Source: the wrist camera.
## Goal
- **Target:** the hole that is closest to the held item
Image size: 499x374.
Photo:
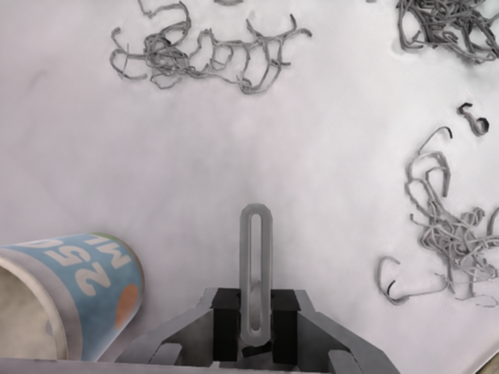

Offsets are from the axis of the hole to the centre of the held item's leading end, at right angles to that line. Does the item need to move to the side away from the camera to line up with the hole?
Yes
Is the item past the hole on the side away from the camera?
No
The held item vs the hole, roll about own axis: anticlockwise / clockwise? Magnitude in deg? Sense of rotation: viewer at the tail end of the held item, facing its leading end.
1° anticlockwise
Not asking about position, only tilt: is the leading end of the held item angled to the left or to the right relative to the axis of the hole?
Left
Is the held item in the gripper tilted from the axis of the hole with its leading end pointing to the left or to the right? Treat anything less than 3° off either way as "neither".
Left
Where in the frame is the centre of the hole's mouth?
(258, 349)
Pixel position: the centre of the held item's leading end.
(255, 344)
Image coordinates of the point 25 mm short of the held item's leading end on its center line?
(255, 284)
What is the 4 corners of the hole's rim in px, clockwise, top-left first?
(241, 348), (275, 339), (276, 350), (240, 358)
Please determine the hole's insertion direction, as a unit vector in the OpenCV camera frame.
[0.27, 0.96, -0.03]
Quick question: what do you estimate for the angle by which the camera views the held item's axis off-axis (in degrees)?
53
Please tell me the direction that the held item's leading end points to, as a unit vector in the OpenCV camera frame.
[-0.01, 1.00, -0.05]
